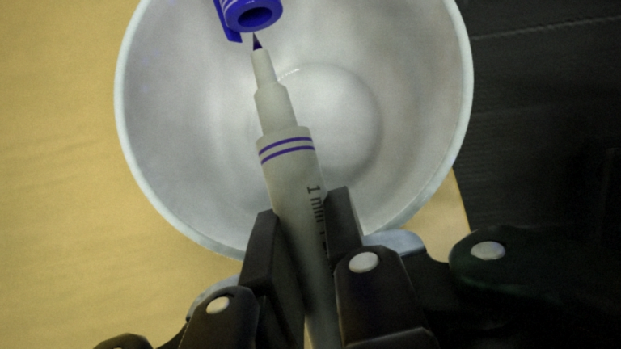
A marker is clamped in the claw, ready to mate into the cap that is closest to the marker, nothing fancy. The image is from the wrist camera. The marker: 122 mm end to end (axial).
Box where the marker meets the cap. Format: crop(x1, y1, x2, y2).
crop(150, 0, 310, 160)
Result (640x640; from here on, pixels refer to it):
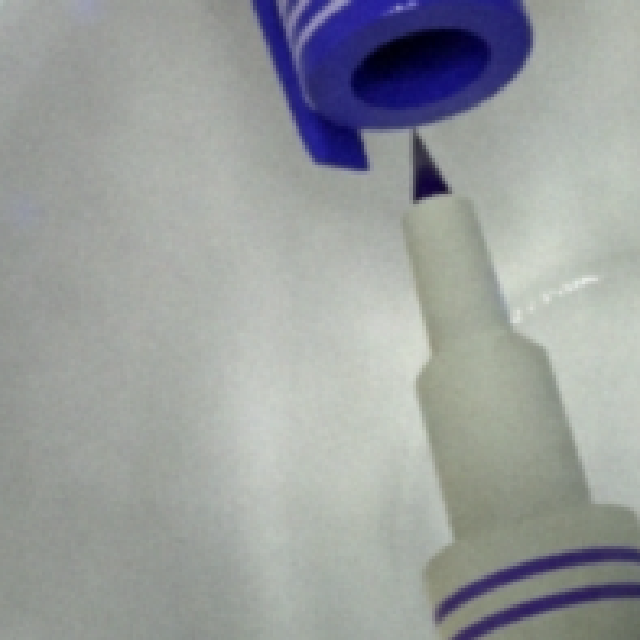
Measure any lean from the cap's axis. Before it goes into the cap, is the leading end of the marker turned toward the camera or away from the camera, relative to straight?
away
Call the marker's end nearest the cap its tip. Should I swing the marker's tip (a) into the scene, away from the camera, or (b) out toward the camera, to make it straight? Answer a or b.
b
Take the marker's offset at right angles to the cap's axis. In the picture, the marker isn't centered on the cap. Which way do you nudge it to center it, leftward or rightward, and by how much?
Rightward, 1.9 mm
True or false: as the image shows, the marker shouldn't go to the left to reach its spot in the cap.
True
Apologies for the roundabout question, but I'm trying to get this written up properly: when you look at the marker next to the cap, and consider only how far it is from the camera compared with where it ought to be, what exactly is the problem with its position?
It's too close to the camera
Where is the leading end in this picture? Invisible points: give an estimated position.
(411, 122)
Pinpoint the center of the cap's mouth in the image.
(421, 69)
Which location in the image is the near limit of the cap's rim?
(410, 33)
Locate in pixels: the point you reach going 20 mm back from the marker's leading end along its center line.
(478, 360)
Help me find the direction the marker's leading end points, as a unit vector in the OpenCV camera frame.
[-0.27, -0.94, 0.20]
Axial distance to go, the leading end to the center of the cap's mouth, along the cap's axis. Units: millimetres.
4.7 mm
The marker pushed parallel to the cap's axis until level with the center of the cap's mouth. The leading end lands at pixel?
(393, 64)
